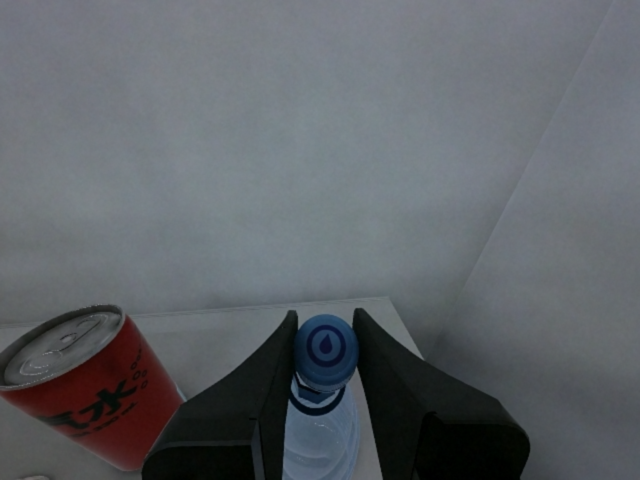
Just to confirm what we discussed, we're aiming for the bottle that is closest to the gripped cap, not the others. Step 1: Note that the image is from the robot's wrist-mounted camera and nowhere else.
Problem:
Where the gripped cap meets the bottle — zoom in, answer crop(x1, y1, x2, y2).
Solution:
crop(280, 320, 400, 440)
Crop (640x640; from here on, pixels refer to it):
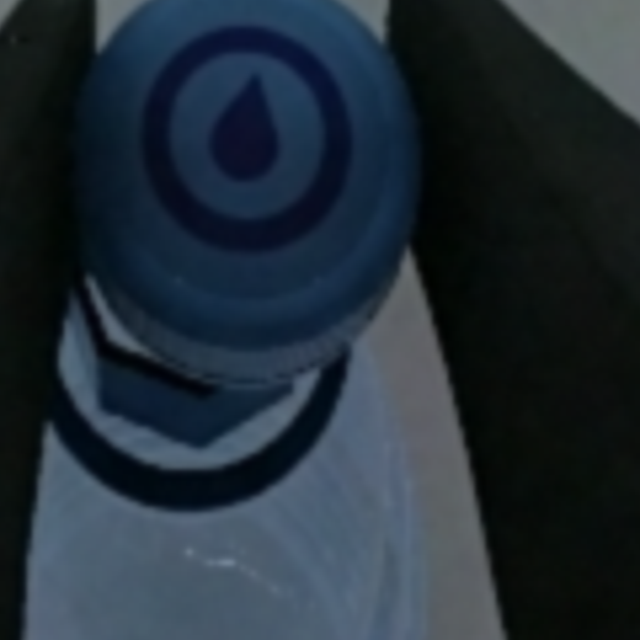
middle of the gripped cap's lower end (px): (241, 182)
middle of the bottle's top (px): (192, 240)
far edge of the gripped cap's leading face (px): (247, 18)
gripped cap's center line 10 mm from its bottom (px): (245, 144)
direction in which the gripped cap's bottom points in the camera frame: [-0.01, 0.73, 0.68]
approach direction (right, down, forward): [-0.03, 0.87, 0.49]
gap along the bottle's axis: 6 mm
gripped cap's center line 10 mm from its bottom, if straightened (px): (246, 118)
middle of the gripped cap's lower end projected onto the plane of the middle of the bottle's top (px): (239, 219)
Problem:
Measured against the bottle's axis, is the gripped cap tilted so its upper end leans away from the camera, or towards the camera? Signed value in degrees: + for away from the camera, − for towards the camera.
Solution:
-13
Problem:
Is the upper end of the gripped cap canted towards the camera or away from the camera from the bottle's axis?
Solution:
towards
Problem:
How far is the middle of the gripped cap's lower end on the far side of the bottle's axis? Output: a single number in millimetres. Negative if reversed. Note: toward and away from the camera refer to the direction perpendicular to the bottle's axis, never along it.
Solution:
+2
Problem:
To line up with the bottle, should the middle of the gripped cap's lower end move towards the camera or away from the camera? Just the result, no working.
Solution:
towards
